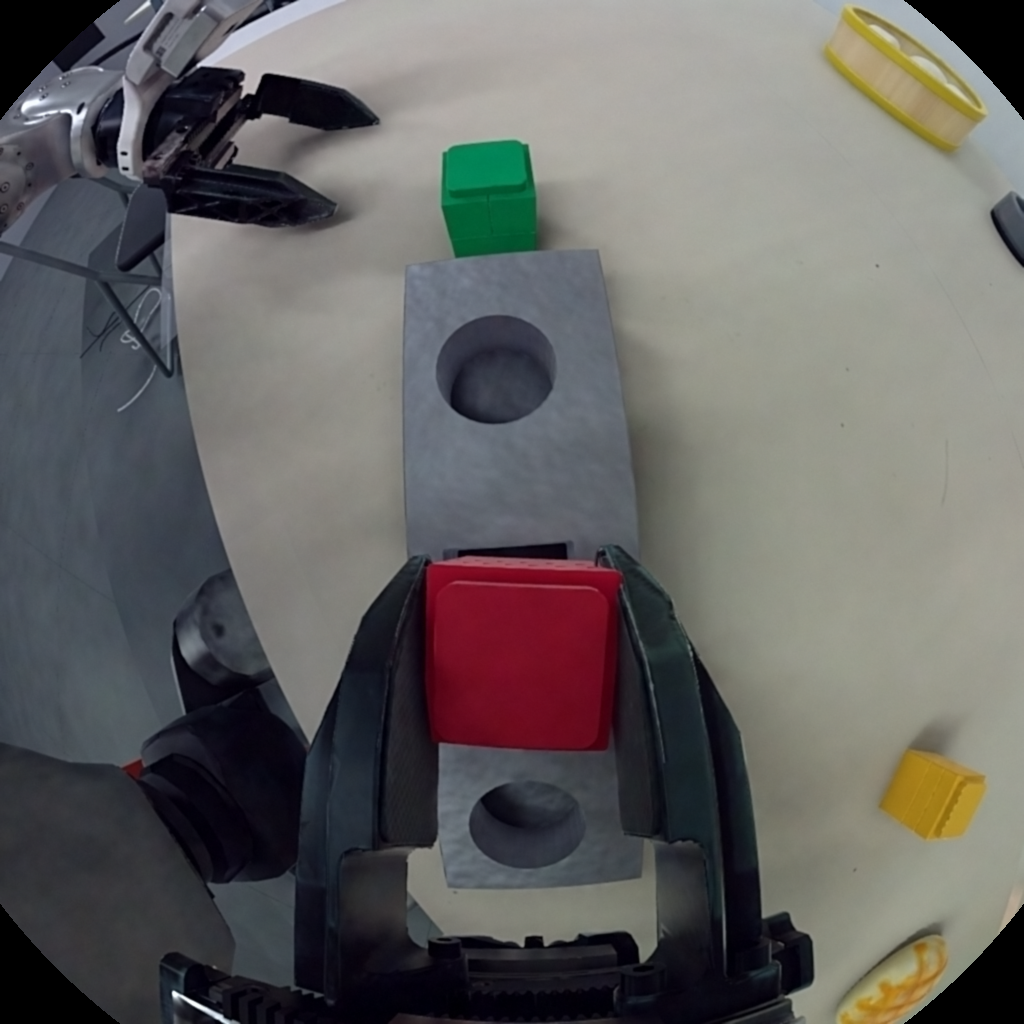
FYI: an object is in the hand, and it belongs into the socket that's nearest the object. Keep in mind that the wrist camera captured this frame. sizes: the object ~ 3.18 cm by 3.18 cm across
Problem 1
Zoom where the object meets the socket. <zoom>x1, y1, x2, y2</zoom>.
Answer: <zoom>380, 510, 640, 770</zoom>
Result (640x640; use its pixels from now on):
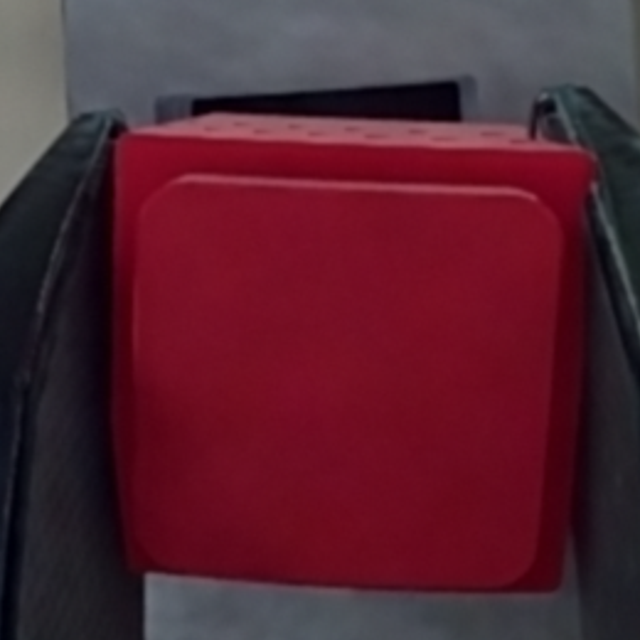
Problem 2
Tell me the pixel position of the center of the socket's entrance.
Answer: [324, 247]
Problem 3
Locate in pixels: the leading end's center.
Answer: [359, 277]
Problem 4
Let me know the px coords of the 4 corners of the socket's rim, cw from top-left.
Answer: [153, 95], [476, 73], [495, 392], [176, 410]
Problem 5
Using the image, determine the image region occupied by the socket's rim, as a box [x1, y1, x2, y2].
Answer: [153, 73, 495, 410]
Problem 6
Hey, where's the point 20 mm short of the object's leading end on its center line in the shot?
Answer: [353, 320]
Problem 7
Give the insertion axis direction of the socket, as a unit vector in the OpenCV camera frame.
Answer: [0.05, 0.10, 0.99]
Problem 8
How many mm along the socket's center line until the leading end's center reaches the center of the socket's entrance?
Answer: Hard to tell from nearly end-on: probably 0 to 8 mm. A side view would settle it.
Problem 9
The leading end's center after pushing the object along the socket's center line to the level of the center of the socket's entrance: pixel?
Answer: [360, 273]
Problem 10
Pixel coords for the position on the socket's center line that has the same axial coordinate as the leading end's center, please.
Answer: [323, 250]
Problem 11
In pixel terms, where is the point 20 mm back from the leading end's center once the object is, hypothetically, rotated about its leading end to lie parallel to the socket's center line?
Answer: [356, 313]
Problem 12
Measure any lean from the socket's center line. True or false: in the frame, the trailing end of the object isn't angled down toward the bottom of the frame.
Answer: False
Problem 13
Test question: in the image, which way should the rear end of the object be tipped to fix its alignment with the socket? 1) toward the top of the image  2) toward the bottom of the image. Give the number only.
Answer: 1
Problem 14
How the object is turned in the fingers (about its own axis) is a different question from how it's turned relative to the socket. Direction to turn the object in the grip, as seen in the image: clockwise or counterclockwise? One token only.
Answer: counterclockwise
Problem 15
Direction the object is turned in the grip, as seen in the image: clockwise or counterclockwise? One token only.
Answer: clockwise
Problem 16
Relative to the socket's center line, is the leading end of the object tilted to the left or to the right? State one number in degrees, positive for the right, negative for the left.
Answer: 0.6
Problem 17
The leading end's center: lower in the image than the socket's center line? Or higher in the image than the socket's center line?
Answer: lower
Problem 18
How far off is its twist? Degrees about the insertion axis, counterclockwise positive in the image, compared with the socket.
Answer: -6.2
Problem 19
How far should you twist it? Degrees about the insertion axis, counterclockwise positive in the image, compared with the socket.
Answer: +6.2
